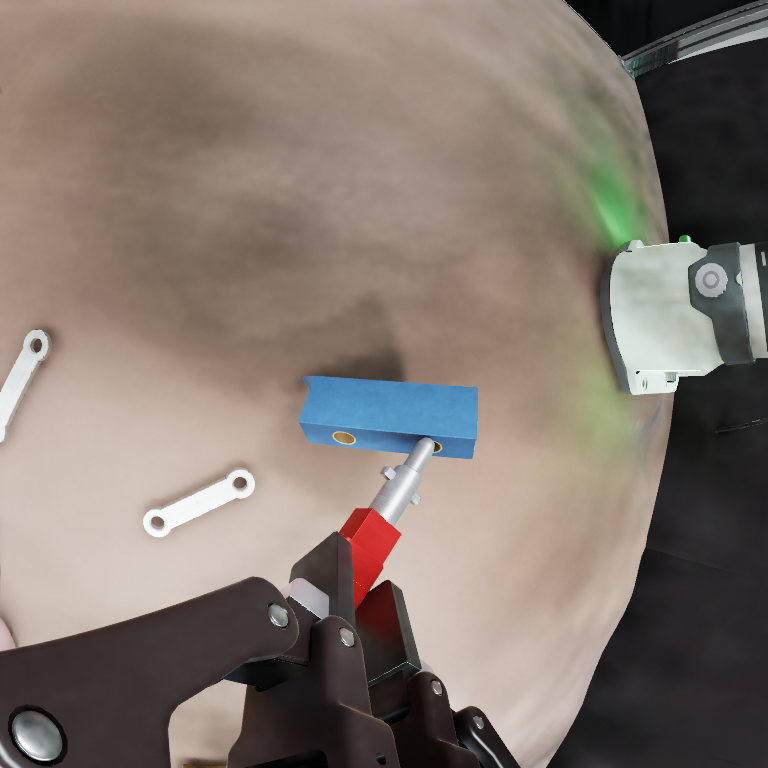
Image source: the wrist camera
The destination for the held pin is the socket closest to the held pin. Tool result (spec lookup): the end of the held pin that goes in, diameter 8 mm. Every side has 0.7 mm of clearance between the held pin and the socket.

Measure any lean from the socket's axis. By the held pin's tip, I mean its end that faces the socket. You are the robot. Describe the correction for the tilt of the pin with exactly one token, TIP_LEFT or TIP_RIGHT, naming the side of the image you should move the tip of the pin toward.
TIP_LEFT
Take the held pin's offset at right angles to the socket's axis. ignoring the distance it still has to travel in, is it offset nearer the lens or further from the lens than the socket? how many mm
nearer the lens, 6 mm
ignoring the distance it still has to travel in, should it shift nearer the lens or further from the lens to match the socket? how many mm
further from the lens, 6 mm
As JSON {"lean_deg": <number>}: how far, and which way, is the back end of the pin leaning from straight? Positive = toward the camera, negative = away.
{"lean_deg": 3.7}
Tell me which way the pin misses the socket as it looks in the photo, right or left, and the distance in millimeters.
Left, 1 millimeter
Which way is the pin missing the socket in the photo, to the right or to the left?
It's missing it to the left.
